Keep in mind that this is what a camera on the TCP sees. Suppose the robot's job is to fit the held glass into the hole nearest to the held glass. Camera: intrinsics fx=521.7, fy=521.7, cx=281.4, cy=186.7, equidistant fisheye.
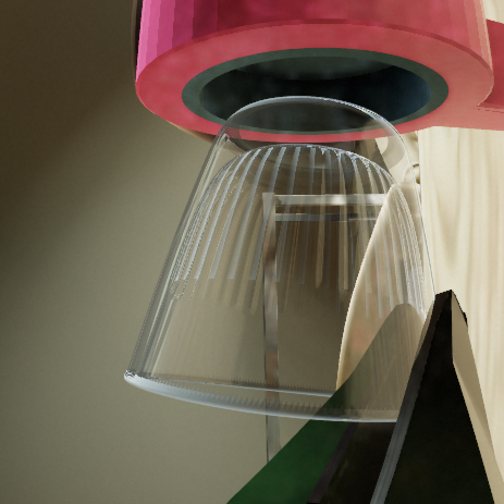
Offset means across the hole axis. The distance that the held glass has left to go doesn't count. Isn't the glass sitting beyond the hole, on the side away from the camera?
Yes
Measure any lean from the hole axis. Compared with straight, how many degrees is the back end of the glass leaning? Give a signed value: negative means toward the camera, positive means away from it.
-11°
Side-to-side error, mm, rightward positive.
-1 mm
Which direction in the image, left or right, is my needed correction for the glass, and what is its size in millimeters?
Right, 1 mm
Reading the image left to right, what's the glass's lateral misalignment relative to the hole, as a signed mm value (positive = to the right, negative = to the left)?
-1 mm
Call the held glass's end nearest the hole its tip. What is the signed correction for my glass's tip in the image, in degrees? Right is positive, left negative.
-6°
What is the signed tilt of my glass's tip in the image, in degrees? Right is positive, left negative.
6°
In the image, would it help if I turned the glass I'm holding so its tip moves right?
No
